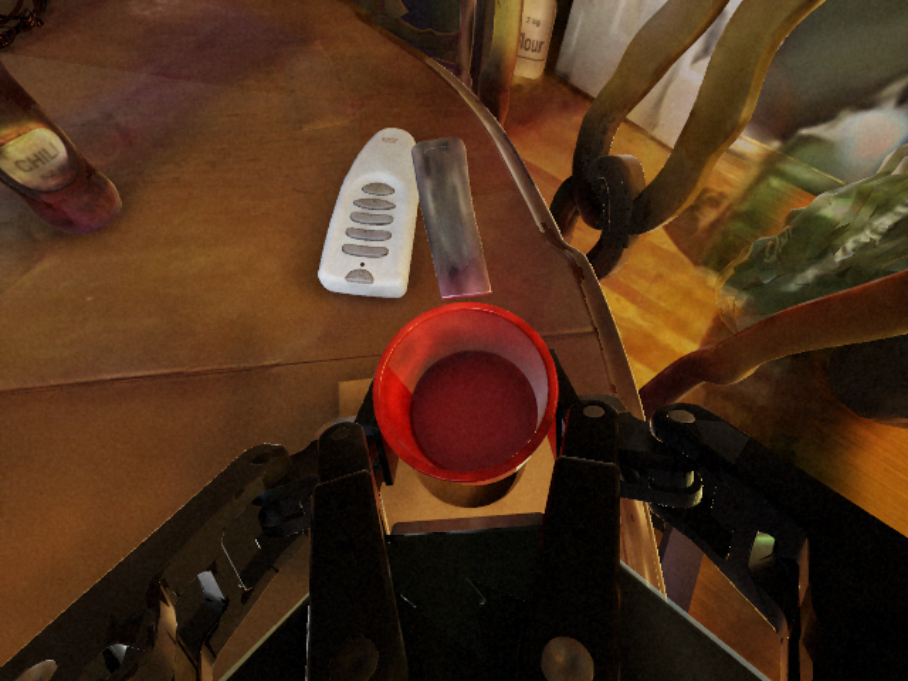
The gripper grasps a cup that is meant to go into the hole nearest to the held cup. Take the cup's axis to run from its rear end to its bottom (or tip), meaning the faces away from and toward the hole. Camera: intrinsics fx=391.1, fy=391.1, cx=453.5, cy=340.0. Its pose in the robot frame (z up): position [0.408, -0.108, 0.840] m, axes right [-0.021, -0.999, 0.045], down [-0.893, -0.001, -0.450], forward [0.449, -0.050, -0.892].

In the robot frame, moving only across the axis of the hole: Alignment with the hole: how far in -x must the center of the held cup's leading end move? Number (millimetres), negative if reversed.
3.4

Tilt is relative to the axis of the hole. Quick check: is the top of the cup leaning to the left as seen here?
Yes.

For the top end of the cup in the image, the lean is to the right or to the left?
left

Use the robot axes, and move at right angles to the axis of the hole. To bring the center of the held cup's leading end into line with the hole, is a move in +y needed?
No

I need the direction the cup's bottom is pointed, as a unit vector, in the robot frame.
[0.06, -0.17, -0.98]

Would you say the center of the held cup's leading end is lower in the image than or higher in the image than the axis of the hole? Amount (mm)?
Higher, 3.4 mm

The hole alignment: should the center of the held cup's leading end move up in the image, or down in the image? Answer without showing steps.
Down

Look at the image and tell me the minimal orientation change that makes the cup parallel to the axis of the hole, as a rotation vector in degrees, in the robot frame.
[10, 4, 0]

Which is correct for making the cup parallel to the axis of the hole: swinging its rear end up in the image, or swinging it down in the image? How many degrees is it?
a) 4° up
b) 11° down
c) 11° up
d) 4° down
a

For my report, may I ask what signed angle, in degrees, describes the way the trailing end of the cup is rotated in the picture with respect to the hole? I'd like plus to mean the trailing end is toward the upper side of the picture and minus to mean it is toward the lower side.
-4°

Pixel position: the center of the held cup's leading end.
[472, 411]

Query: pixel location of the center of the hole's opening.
[468, 443]

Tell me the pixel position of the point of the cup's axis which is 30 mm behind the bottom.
[464, 389]

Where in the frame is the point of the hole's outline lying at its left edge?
[408, 442]

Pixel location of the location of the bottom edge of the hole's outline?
[469, 508]

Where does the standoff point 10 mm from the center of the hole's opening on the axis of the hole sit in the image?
[470, 438]

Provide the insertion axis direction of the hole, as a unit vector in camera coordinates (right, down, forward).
[-0.04, 0.45, 0.89]

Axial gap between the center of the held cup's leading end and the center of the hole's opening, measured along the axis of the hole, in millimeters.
Hard to tell when looking along the axis: about 29 to 47 mm. A look from the side would settle it.

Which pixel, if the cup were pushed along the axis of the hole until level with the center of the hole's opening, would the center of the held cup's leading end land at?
[465, 435]

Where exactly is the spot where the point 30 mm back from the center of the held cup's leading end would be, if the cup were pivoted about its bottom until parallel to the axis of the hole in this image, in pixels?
[481, 382]
